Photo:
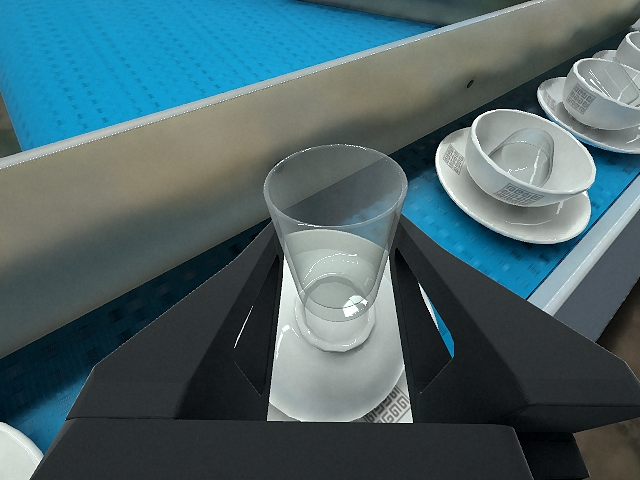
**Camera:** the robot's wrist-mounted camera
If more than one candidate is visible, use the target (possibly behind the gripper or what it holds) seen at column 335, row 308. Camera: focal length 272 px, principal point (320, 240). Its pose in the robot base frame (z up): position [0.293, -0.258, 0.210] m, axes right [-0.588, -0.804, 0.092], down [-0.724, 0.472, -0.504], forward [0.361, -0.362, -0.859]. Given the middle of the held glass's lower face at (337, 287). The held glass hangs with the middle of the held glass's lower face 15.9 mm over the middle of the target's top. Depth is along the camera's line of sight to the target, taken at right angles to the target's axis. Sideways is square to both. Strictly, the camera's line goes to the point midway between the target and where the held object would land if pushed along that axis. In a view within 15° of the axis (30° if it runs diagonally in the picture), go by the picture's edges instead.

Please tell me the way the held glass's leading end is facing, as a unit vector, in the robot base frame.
[-0.27, 0.01, -0.96]
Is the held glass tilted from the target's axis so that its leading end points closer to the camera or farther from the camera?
closer
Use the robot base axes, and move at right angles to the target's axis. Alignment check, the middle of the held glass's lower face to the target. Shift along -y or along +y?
+y
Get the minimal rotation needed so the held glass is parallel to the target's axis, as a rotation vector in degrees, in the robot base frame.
[0, -15, 0]
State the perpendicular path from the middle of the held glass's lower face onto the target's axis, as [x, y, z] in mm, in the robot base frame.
[-5.8, 2.8, 0.0]
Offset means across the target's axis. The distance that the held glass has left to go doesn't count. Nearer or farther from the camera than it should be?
farther
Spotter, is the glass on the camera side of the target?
No
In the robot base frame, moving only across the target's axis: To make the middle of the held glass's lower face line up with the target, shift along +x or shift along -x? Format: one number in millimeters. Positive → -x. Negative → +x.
5.8
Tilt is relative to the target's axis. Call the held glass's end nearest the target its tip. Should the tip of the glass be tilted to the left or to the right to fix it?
The tip should be tilted to the left.
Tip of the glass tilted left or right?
Right
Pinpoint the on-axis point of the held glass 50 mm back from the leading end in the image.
(335, 215)
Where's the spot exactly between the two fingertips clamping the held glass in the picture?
(335, 225)
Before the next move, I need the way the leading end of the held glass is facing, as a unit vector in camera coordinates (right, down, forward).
[0.06, 0.68, 0.73]
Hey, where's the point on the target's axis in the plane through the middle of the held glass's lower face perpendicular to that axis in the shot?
(340, 299)
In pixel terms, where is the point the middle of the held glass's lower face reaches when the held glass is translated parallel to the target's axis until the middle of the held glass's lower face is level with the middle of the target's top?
(333, 297)
